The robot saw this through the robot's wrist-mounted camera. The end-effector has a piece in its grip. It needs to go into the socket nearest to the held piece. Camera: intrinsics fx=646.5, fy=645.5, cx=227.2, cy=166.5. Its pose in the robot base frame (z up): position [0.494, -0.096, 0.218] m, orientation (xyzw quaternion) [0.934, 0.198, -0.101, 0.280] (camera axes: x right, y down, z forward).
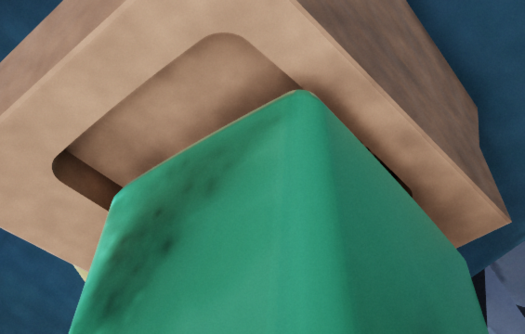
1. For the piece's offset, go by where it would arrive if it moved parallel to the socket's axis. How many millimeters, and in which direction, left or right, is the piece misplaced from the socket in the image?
12.9 mm, right
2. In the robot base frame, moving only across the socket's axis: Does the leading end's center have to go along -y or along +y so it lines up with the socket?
+y
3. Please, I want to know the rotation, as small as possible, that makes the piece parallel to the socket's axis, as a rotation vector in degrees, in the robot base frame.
[-1, 5, 1]
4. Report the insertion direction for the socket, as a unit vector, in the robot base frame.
[-0.39, 0.15, -0.91]
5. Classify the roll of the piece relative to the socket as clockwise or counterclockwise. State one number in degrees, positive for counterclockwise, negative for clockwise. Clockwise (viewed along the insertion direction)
-3
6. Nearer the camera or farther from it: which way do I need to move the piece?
Nearer the camera.
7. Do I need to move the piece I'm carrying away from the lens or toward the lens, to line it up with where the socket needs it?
I need to move it toward the lens.
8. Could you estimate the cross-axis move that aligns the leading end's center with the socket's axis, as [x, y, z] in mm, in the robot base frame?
[-13.5, 1.2, 6.0]
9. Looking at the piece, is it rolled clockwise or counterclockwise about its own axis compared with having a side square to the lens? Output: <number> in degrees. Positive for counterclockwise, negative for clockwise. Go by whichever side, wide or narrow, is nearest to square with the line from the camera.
35
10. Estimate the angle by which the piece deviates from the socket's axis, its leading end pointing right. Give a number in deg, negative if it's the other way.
5
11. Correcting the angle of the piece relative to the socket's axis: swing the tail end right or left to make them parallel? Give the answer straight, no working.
Right
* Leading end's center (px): (293, 218)
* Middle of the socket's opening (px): (238, 185)
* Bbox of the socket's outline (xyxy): [36, 16, 425, 293]
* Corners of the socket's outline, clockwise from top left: (36, 169), (225, 16), (425, 200), (247, 293)
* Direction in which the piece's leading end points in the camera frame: [0.06, -0.72, 0.69]
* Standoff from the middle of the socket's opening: 6.4 mm
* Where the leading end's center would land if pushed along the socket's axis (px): (291, 199)
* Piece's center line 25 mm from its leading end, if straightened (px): (305, 305)
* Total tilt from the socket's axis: 5°
